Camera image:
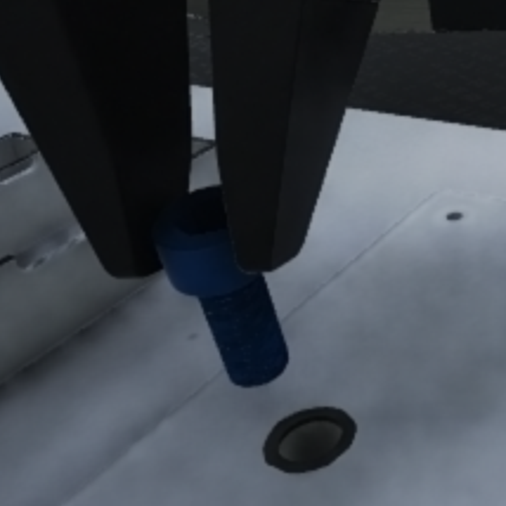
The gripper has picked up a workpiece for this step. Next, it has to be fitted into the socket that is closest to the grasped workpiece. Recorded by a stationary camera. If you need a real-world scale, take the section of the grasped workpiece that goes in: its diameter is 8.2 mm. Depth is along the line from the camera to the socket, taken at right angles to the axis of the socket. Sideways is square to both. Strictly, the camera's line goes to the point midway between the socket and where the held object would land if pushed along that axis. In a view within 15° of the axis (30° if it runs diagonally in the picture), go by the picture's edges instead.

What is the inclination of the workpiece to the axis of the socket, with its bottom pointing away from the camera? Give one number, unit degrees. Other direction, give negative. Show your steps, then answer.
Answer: Bottom at (259, 366)
20 mm back along its center line: (222, 262)
If it were straight, that would be at (231, 244)
The difference has a component of 12.6 px toward the camera
At about 3.68 px/mm, that's 12.6 / 3.68 = 3.4 mm
Its top leans asin(3.4 / 20) = 10° that way, so its bottom points away from the camera
So: 10
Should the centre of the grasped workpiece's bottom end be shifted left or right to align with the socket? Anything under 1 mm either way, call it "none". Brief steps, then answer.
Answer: Bottom at (259, 366), socket at (310, 438)
Gap along the axis ≈ 10.6 mm
Pushed straight in, it lands at (273, 424)
Its miss has a component of 33.1 px left
Scale that way ≈ 7.59 px/mm
Offset = 33.1 / 7.59 = 4.4 mm
So: right
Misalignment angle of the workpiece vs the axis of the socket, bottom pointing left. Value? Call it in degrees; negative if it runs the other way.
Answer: -4
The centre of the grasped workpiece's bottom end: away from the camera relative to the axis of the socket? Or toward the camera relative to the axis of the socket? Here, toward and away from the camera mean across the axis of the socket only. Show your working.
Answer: Bottom at (259, 366), socket at (310, 438)
Gap along the axis ≈ 10.6 mm
Pushed straight in, it lands at (273, 424)
Its miss has a component of 25.0 px away from the camera
Scale that way ≈ 4.54 px/mm
Offset = 25.0 / 4.54 = 5.5 mm
So: away
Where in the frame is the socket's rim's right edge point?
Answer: (341, 427)
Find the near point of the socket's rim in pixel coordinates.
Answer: (315, 458)
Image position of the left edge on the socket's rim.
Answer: (277, 449)
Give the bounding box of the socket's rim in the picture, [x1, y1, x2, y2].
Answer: [277, 416, 341, 461]
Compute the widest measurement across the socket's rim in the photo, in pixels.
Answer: 67 px
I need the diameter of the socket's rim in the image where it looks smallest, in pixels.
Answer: 41 px
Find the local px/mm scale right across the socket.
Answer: 7.6
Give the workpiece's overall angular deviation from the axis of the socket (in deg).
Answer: 11 degrees
